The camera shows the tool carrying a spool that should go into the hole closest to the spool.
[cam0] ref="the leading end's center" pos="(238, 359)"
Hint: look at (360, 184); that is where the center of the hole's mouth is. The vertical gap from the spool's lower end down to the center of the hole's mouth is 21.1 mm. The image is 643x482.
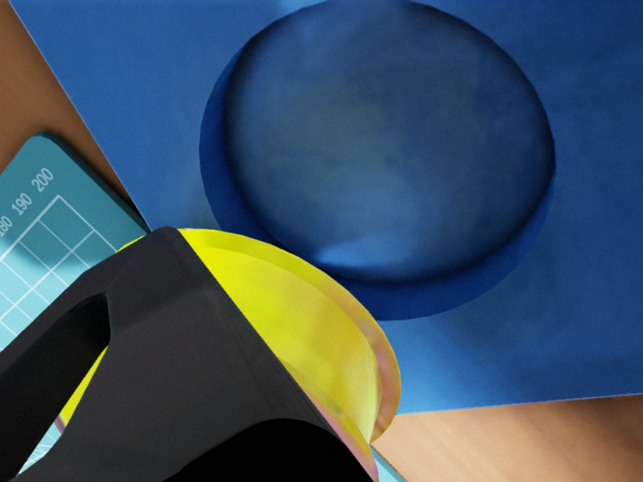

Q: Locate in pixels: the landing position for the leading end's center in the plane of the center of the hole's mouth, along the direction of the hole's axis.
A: (280, 276)

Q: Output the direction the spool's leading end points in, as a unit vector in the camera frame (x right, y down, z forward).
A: [0.38, -0.72, 0.57]

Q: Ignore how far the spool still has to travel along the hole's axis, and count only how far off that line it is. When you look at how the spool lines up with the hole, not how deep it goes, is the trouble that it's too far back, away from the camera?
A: Yes

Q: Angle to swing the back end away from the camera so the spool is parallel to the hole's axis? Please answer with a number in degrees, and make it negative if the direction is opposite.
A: -5

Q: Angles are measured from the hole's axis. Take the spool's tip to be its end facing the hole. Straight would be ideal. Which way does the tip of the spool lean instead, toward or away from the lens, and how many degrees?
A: Toward the lens, 5°
